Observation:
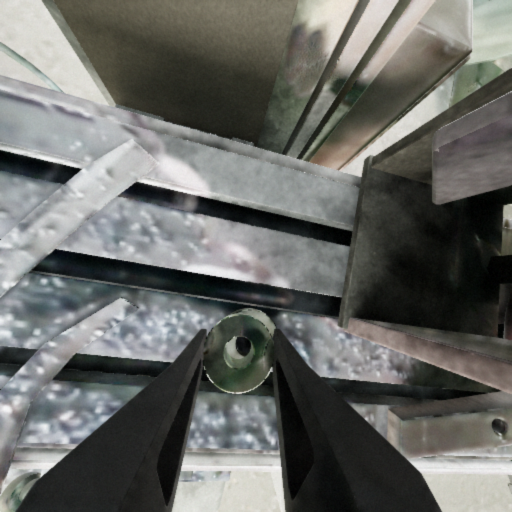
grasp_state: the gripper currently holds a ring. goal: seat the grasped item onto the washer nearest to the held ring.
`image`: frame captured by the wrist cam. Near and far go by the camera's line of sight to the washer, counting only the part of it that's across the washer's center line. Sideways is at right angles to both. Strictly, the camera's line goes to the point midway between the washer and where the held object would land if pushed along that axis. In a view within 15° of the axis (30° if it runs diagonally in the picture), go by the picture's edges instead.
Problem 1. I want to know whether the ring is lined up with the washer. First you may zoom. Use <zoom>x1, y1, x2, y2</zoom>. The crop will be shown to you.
<zoom>160, 280, 290, 410</zoom>
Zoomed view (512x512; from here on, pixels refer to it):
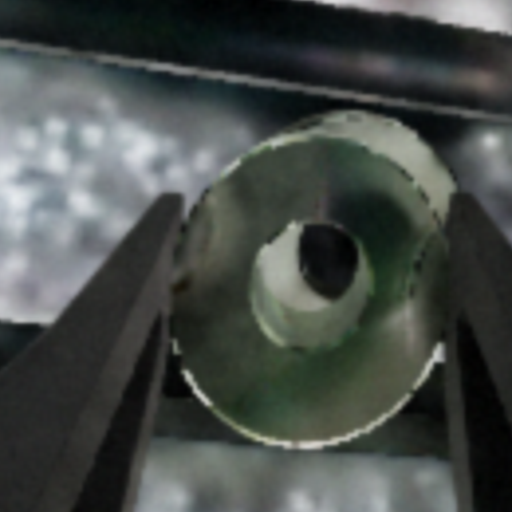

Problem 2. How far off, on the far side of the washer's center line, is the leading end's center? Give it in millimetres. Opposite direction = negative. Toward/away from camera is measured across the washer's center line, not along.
-4.5

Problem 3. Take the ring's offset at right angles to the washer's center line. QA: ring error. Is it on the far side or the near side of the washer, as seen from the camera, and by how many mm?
Near side, 4.5 mm

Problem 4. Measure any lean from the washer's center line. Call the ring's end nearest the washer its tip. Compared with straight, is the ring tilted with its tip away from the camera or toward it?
It's tilted with its tip away from the camera.

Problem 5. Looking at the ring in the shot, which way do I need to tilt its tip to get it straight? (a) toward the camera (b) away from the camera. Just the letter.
a

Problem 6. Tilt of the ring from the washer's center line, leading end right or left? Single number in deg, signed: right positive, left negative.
1

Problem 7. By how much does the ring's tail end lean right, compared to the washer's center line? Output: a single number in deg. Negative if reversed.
-1

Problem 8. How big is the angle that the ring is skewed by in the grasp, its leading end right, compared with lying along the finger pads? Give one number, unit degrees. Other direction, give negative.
0

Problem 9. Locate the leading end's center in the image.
x=310, y=257

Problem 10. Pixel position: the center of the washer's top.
x=348, y=248

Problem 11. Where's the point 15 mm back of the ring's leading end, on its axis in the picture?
x=311, y=276

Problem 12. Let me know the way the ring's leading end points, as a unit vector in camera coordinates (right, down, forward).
[-0.10, 0.25, 0.96]

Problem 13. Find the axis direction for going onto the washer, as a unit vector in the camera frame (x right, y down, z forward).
[-0.18, 0.10, 0.98]

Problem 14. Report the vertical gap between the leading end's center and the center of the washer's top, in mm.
8.8

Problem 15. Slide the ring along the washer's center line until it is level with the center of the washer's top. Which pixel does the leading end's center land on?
x=305, y=239

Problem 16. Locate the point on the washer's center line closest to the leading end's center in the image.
x=356, y=266
